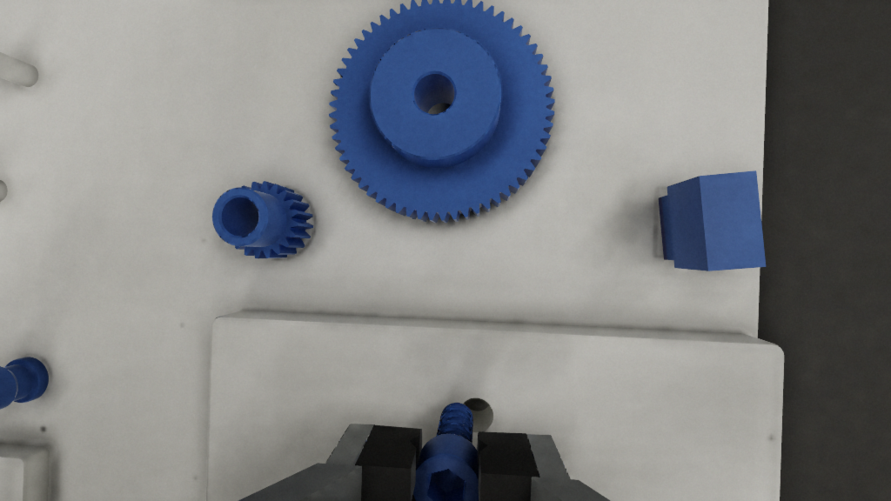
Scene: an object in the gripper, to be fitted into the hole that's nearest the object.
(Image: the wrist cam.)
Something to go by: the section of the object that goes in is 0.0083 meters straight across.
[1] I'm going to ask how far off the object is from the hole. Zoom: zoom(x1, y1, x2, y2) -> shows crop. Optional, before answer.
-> zoom(410, 360, 530, 480)
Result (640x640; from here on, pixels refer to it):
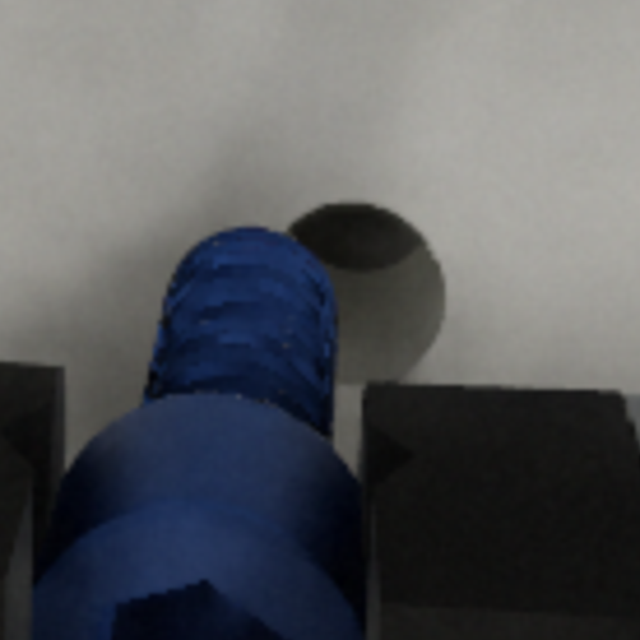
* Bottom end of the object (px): x=251, y=304
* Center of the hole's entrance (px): x=353, y=294
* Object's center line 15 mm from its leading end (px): x=224, y=472
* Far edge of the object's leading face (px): x=242, y=388
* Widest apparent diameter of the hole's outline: 183 px
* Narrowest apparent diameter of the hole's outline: 175 px
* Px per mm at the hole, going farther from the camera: 20.1
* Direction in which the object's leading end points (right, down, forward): [0.10, -0.04, 0.99]
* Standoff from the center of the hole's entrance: 4.4 mm
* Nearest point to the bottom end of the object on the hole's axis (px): x=351, y=332
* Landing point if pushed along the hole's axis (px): x=257, y=268
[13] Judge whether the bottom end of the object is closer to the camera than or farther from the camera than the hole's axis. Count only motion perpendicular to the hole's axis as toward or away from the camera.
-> Closer
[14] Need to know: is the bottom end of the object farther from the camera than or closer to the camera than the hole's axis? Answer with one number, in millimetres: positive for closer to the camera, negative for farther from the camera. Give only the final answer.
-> 0.6
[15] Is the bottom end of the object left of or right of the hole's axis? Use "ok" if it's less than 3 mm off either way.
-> Left
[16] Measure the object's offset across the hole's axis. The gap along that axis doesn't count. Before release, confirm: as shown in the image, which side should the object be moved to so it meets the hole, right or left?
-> Right
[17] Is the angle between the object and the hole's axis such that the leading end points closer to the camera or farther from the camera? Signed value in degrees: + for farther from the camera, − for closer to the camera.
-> -3
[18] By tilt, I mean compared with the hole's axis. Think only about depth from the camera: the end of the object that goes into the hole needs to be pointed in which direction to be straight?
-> Away from the camera
